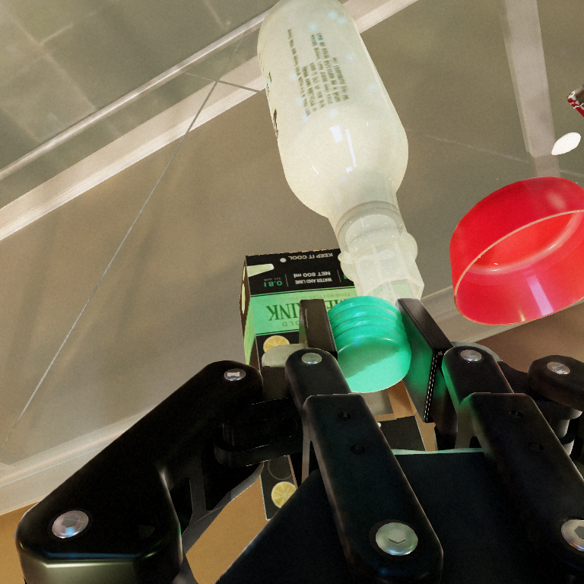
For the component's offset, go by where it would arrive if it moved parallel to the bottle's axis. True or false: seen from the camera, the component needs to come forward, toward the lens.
True
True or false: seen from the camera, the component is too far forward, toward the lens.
False
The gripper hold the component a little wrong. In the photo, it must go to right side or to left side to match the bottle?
Right side
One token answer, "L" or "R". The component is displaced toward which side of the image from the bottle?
L
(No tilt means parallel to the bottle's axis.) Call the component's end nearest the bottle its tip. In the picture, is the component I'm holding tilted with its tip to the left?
No
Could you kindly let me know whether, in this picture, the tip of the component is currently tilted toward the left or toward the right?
The tip is tilted toward the right.
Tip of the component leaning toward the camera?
No
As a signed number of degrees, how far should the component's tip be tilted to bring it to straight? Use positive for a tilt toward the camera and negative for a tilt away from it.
+11°
